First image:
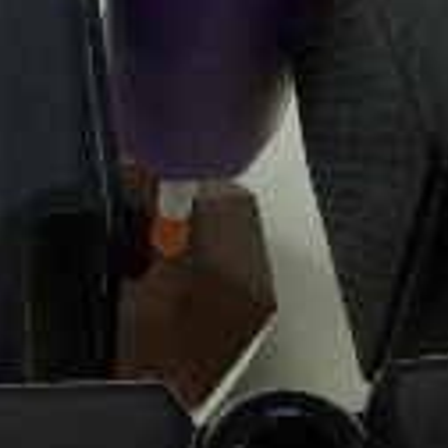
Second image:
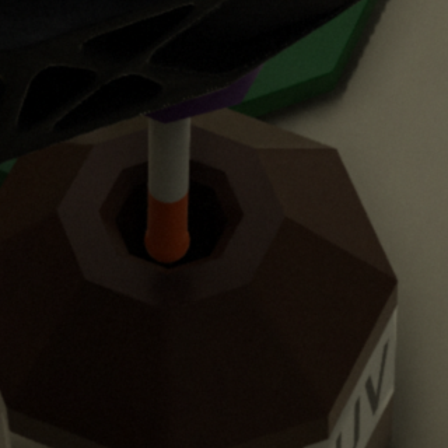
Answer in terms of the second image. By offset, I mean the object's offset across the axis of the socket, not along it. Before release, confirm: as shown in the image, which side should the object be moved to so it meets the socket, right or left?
Right
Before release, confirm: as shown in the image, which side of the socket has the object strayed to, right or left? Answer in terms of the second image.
Left
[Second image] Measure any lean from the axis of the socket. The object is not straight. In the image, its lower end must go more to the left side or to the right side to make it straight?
right
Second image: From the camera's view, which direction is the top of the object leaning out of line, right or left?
Right
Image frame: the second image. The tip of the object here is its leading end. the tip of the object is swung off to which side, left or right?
left
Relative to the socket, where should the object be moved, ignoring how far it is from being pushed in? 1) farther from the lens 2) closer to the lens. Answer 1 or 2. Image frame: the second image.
1
